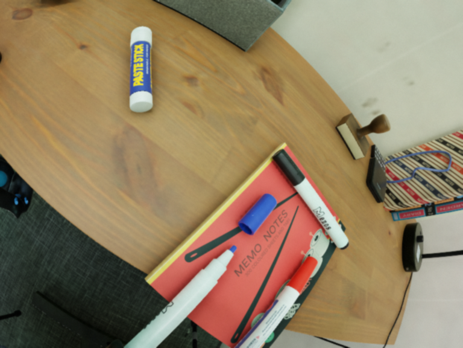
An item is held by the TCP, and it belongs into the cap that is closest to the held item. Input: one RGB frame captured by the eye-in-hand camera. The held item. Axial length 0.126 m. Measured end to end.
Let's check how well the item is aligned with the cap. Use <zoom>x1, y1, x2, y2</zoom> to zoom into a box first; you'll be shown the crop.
<zoom>200, 170, 300, 270</zoom>
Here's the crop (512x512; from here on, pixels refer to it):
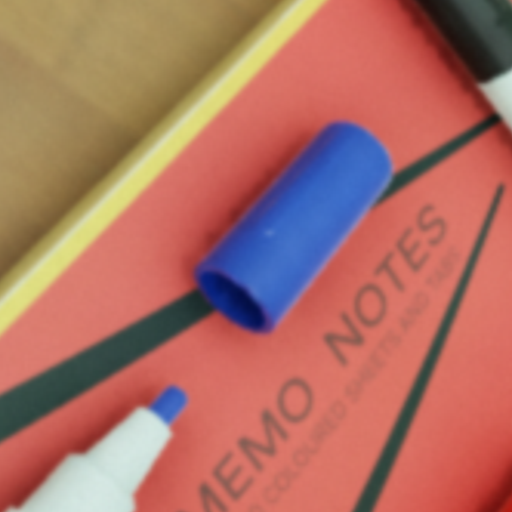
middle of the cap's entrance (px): [232, 300]
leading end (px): [180, 391]
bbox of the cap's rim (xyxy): [200, 271, 265, 328]
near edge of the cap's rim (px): [242, 287]
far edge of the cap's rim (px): [222, 312]
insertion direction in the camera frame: [0.63, -0.59, 0.50]
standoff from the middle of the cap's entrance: 15.5 mm
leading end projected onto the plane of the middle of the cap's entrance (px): [245, 317]
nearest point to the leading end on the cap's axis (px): [166, 374]
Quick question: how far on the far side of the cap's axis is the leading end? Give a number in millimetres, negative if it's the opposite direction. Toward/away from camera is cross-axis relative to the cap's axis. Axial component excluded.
1.7
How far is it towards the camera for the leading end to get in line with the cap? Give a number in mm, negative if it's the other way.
1.7
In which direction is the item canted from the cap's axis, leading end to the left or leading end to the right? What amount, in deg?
0.9° left
